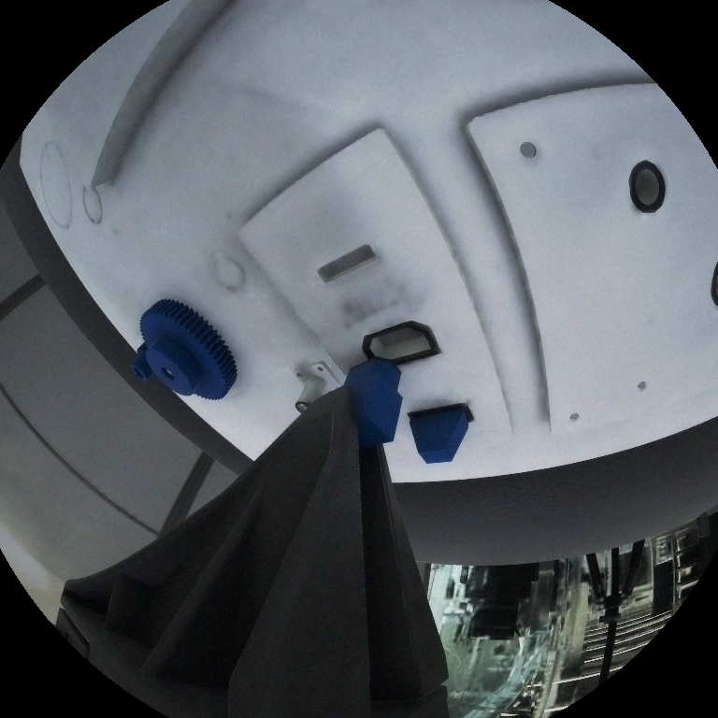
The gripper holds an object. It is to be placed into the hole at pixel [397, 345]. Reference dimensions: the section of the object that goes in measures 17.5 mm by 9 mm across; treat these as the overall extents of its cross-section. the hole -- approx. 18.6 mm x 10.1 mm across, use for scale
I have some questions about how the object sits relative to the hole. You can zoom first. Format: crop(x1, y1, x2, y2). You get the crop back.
crop(290, 300, 460, 470)
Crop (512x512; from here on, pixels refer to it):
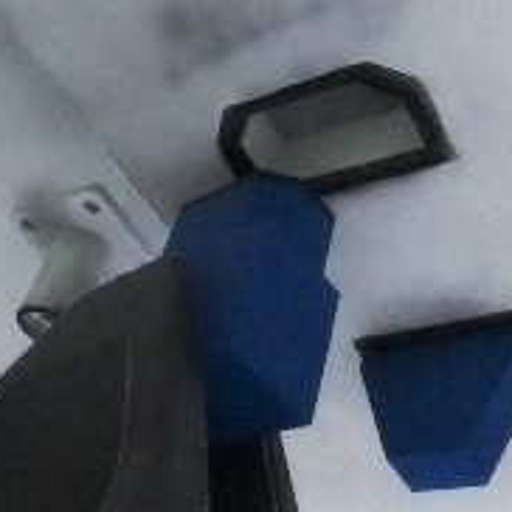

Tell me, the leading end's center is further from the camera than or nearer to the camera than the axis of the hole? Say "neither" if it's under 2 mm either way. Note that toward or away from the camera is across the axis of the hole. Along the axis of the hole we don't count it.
Further

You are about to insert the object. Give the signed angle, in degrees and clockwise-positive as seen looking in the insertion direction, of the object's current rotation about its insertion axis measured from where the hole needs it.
-8.3°

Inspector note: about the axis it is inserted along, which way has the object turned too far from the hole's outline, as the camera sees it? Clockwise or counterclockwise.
counterclockwise

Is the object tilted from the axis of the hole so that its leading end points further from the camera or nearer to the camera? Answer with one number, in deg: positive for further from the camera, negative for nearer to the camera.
0.2

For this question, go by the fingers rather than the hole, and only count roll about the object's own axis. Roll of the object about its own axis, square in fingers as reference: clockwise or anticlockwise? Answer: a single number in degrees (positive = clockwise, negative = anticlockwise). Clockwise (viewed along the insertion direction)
-10.0
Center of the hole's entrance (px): (324, 137)
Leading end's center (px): (246, 215)
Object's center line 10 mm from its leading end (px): (223, 285)
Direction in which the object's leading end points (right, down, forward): [0.26, -0.67, 0.70]
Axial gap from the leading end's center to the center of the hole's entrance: 2 mm
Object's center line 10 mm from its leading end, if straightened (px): (223, 285)
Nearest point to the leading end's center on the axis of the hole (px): (320, 152)
